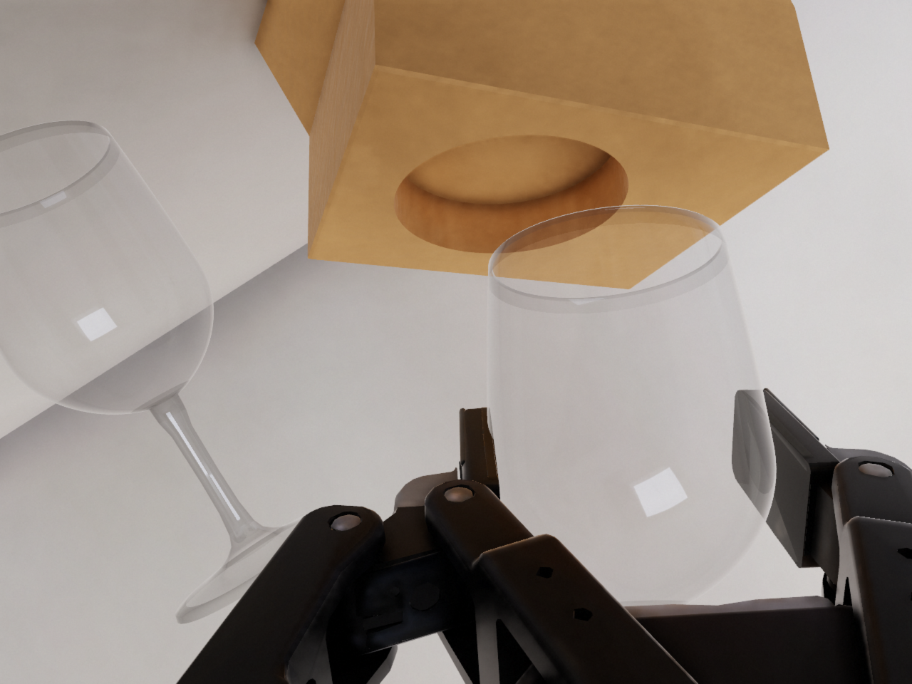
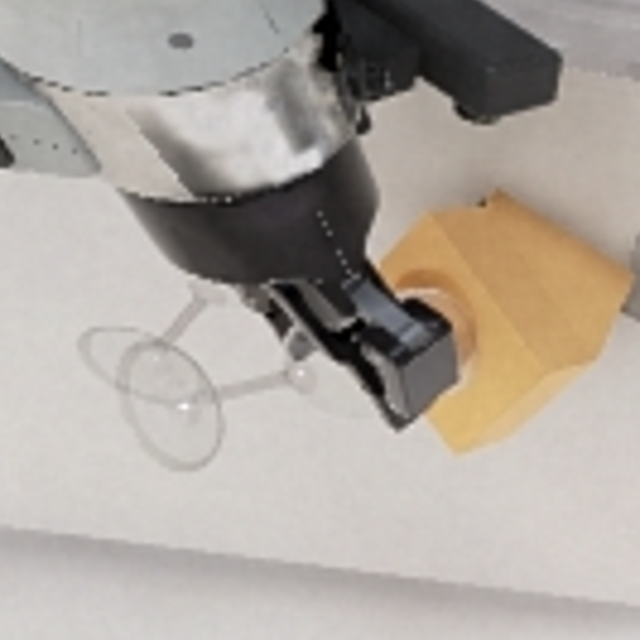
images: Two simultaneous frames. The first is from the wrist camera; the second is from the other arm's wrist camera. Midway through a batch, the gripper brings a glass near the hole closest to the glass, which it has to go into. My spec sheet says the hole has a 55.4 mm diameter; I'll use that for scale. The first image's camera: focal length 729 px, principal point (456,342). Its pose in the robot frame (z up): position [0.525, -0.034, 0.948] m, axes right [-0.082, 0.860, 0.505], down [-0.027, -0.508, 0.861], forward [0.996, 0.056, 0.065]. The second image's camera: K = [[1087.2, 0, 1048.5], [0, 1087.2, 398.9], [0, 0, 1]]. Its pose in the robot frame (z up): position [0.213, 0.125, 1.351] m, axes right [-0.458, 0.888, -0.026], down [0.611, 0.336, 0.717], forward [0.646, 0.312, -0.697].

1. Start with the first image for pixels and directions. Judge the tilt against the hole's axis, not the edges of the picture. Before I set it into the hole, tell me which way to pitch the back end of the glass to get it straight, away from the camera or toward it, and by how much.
Toward the camera by 2°
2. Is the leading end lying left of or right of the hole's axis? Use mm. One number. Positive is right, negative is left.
20.0
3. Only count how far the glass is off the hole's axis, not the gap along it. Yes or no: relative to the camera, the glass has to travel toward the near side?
No
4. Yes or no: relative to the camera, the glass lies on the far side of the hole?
No
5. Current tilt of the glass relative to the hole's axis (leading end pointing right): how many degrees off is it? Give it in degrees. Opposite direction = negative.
1
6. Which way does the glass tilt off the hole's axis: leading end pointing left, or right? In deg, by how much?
1 degree right
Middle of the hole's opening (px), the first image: (510,203)
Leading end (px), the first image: (603,257)
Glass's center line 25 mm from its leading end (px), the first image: (615,365)
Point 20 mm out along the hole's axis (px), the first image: (516,280)
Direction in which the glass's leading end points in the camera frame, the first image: [-0.05, -0.96, 0.29]
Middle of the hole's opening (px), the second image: (432,321)
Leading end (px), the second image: (437,341)
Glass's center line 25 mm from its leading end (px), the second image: (394,351)
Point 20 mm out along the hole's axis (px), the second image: (400,327)
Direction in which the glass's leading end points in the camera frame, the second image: [0.29, -0.24, 0.93]
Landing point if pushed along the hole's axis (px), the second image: (464,335)
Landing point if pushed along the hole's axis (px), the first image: (594,188)
